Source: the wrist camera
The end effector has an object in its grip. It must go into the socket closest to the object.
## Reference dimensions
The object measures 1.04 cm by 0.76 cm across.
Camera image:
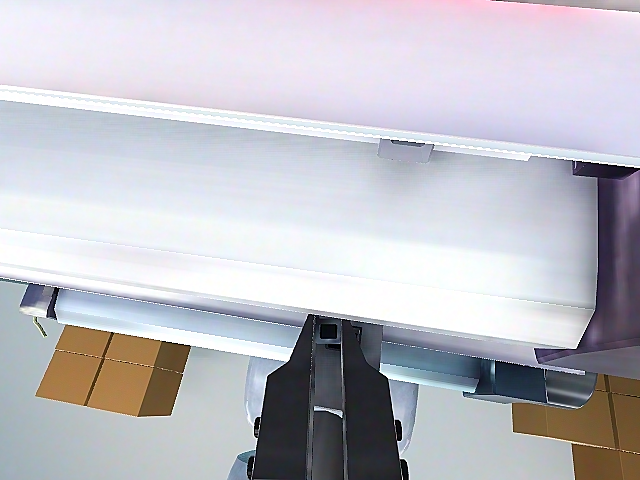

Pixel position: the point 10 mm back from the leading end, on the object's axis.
(328, 322)
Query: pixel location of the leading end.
(328, 335)
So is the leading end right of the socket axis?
No
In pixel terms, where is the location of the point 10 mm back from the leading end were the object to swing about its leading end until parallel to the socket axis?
(328, 330)
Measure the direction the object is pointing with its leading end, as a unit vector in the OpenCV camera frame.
[0.03, 0.68, 0.74]
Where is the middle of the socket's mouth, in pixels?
(343, 337)
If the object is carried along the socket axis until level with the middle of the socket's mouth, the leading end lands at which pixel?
(328, 339)
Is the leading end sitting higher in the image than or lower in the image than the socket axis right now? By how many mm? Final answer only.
0.8 mm lower
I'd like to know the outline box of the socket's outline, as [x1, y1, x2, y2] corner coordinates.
[327, 323, 359, 352]
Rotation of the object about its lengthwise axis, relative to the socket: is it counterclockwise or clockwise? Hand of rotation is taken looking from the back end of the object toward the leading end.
Counterclockwise
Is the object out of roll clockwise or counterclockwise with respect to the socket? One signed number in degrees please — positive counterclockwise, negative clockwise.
9
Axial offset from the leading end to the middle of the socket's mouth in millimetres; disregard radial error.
Hard to tell when looking along the axis: roughly 5 to 22 mm. A look from the side would settle it.
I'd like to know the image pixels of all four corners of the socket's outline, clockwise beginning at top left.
(330, 323), (359, 328), (357, 352), (327, 347)
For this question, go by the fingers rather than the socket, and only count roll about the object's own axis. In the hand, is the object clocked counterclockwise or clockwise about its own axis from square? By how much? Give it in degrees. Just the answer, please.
0°
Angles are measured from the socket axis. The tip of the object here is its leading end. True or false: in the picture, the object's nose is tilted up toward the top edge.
False
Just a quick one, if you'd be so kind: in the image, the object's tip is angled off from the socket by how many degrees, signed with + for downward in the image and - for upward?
+18°
